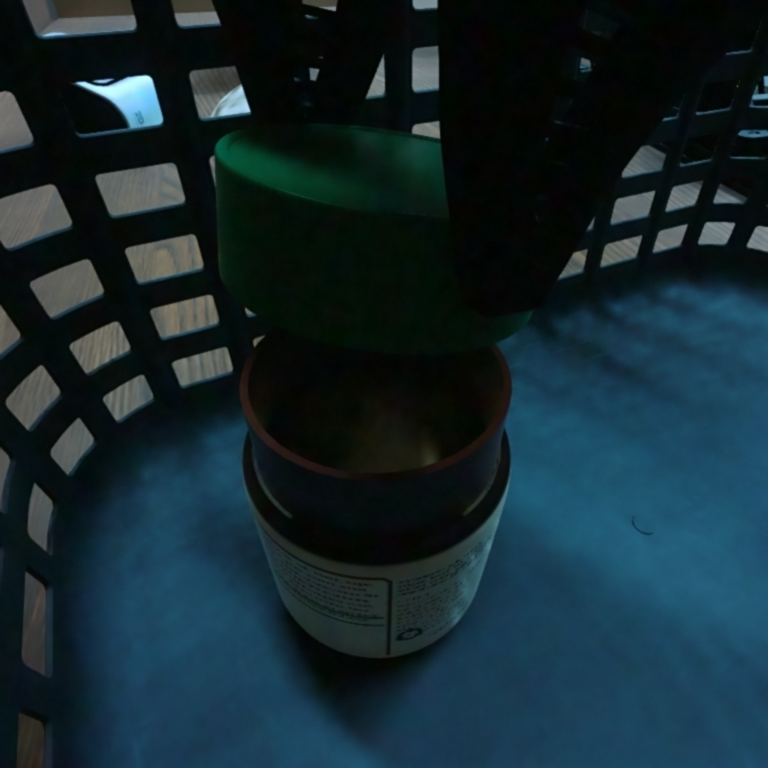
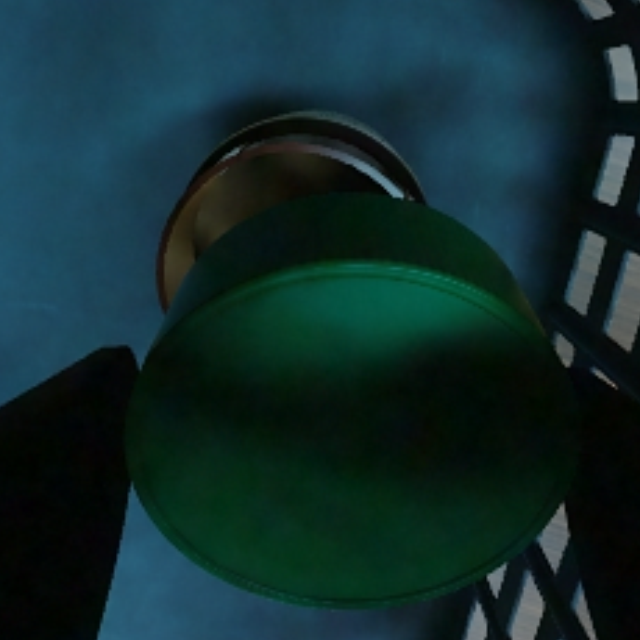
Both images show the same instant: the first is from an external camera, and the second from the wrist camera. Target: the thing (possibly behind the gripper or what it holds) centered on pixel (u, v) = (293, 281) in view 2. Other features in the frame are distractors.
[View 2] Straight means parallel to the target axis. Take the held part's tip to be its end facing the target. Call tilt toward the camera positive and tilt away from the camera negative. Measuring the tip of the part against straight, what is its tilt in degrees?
+10°

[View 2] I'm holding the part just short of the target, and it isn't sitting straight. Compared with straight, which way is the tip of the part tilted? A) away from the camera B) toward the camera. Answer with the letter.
B

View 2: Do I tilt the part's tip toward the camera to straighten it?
No.

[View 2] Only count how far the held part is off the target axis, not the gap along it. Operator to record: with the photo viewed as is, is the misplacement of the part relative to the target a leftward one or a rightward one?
Rightward

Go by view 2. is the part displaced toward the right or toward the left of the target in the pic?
toward the right

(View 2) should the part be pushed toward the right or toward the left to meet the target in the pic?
toward the left

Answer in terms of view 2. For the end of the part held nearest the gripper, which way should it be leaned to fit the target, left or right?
left

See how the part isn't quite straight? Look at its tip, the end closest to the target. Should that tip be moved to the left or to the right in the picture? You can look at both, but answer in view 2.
Right

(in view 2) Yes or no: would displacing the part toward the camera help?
Yes

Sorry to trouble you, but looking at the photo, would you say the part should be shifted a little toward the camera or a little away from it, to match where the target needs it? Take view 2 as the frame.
toward

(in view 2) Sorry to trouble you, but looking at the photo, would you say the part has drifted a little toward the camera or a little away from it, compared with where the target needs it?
away
